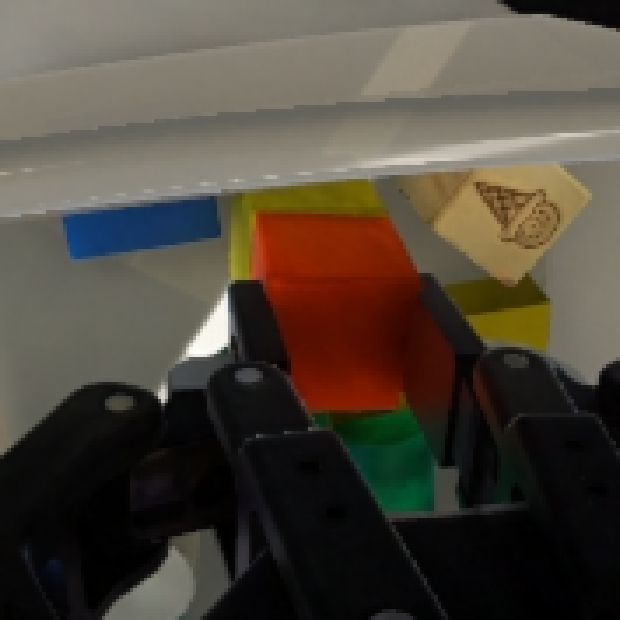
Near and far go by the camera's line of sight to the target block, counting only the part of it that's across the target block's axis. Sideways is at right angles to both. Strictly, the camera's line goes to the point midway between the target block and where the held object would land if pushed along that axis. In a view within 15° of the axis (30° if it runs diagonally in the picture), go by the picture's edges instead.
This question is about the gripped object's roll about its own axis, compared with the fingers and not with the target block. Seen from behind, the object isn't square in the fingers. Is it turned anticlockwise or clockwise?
clockwise

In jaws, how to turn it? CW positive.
-3°

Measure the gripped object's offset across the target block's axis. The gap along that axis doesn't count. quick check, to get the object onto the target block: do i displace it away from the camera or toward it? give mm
away from the camera, 2.2 mm

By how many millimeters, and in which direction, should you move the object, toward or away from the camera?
2.2 mm away from the camera
